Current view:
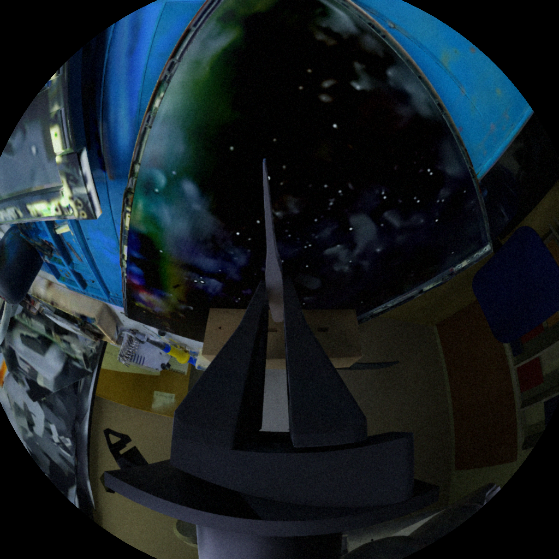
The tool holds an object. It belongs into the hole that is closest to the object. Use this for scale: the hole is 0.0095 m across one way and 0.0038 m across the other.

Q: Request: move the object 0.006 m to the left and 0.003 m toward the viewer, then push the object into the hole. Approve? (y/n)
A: No. Tilt the object's tail end 6° away from the viewer, pivoting on its leading end. Then make that move, and slide it straight in.
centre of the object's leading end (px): (278, 320)
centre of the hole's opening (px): (271, 329)
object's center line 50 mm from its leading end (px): (275, 289)
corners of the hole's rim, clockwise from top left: (265, 327), (277, 327), (277, 332), (264, 331)
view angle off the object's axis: 19°
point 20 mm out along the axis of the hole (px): (269, 319)
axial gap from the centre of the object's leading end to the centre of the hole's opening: 0.010 m
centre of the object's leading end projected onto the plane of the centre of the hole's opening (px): (278, 325)
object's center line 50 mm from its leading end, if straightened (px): (276, 281)
